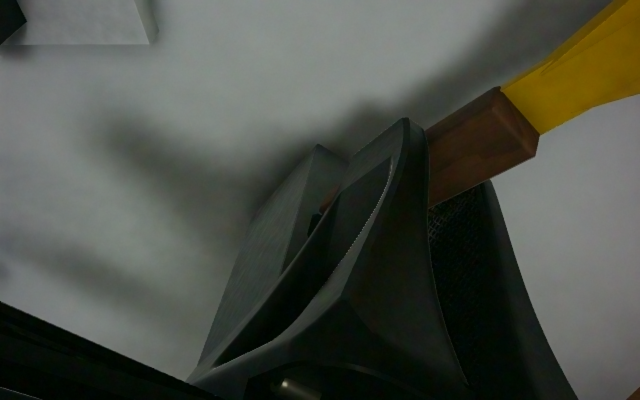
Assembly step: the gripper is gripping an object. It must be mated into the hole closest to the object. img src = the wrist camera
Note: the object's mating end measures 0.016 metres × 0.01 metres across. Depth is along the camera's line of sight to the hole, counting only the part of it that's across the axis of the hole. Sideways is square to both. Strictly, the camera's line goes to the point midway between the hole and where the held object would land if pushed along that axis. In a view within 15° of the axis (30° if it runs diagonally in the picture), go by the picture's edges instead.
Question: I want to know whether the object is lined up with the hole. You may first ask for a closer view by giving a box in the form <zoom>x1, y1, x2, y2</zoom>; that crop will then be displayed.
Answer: <zoom>200, 10, 500, 310</zoom>
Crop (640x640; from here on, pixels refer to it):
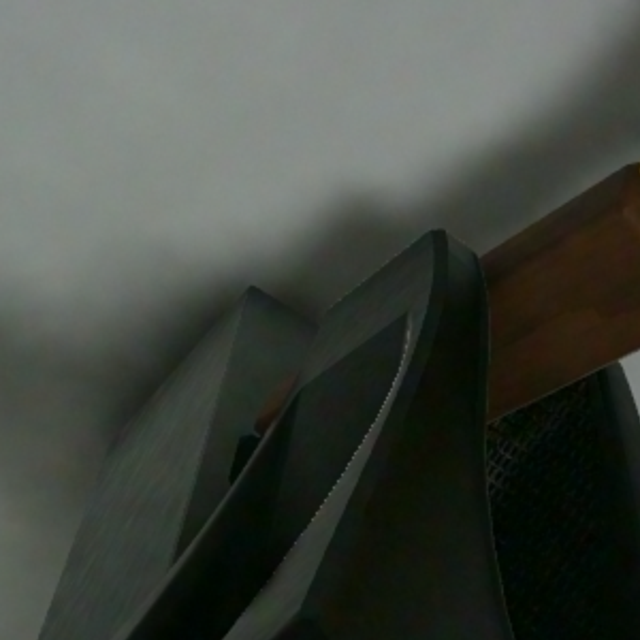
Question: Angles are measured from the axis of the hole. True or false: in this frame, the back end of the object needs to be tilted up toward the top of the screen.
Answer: True
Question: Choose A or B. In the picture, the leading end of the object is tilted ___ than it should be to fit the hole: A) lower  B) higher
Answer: B
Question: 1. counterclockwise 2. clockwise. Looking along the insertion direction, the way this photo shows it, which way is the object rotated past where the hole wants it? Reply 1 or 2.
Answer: 2
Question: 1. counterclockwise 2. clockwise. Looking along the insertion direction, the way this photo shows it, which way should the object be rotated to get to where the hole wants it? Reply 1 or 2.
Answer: 1
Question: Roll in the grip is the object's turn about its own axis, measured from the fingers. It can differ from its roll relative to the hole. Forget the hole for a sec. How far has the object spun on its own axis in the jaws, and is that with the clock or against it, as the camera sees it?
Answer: 12 degrees with the clock
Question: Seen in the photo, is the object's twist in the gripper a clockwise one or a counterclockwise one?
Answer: It's a clockwise twist.
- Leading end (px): (299, 445)
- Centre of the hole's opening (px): (286, 487)
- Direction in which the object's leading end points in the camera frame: [-0.59, 0.37, 0.71]
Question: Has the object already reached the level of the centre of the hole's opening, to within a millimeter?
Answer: No
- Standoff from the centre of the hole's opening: 7 mm
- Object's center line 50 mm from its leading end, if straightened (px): (551, 218)
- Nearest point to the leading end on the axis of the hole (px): (312, 464)
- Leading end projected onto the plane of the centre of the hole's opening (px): (273, 468)
